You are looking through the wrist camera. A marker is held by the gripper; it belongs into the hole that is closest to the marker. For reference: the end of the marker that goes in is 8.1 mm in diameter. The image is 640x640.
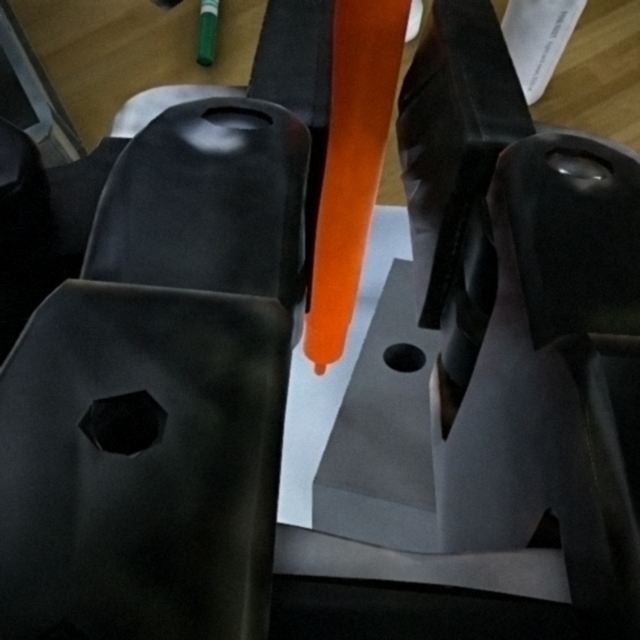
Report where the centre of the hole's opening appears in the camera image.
[404, 357]
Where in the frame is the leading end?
[319, 373]
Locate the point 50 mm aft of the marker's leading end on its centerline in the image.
[345, 195]
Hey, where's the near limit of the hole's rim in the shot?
[404, 372]
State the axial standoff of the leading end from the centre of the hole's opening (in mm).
2.2 mm
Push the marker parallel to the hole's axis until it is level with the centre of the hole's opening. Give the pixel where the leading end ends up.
[319, 380]
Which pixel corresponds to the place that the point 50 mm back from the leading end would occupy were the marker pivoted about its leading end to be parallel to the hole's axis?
[323, 150]
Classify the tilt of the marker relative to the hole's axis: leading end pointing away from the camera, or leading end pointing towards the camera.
away
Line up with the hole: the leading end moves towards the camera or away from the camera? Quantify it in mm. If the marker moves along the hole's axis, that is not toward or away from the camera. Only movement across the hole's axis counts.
away, 9.0 mm
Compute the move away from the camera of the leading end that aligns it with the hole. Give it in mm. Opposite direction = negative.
9.0
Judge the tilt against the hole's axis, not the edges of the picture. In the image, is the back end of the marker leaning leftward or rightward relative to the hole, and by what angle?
Rightward, 5°
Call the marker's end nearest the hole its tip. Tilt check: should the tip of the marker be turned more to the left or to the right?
right
